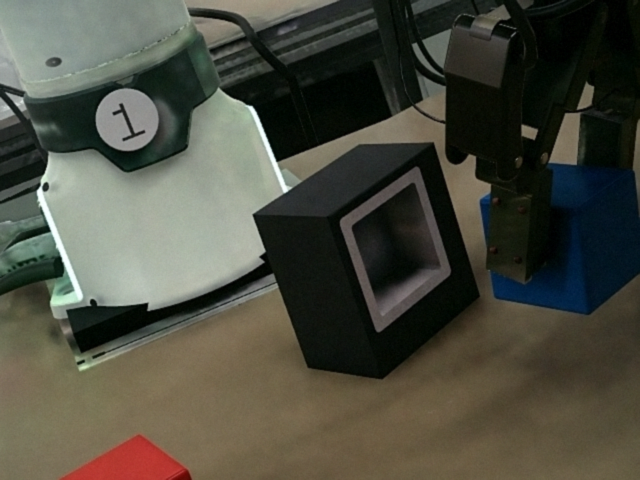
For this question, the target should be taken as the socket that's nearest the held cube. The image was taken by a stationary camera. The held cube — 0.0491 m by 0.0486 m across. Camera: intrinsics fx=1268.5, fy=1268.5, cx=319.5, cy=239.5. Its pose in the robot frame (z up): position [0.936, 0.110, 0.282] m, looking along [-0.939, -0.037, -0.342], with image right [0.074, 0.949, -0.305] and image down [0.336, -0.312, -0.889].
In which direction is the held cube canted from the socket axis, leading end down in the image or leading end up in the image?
Up
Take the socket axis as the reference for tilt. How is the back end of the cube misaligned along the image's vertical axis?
Tilted down
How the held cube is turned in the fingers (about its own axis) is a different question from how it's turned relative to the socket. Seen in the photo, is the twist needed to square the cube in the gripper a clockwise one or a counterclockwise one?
It's a counterclockwise twist.
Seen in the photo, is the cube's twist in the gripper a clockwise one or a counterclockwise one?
It's a clockwise twist.
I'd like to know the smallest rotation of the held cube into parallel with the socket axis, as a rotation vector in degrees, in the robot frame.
[4, -4, -1]
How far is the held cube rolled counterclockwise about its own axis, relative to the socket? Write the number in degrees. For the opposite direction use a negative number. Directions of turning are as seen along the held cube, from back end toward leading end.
-4.8
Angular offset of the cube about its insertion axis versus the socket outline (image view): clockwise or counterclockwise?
clockwise
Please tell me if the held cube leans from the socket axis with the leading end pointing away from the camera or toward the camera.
Toward
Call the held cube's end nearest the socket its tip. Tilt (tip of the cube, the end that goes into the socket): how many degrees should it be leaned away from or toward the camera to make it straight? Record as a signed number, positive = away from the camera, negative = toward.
3.2°
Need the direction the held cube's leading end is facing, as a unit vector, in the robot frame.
[-0.72, -0.68, 0.10]
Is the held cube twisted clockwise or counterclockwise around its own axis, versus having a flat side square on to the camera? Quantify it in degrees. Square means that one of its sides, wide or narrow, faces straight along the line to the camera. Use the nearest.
26.5° counterclockwise
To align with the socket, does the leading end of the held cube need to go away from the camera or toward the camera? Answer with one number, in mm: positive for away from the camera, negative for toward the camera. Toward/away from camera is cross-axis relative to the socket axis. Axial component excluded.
+5.0
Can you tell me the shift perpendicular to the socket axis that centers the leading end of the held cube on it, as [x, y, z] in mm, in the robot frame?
[0.8, -0.9, -12.4]
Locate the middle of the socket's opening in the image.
(397, 248)
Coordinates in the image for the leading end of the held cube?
(515, 229)
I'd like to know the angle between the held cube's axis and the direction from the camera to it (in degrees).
56.4
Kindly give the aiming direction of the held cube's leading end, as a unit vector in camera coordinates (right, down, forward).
[-0.73, -0.11, 0.67]
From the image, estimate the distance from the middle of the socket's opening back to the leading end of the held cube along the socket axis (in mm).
75.3
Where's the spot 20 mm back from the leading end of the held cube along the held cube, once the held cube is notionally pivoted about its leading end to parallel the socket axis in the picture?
(552, 230)
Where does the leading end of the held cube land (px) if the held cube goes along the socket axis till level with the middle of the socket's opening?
(392, 224)
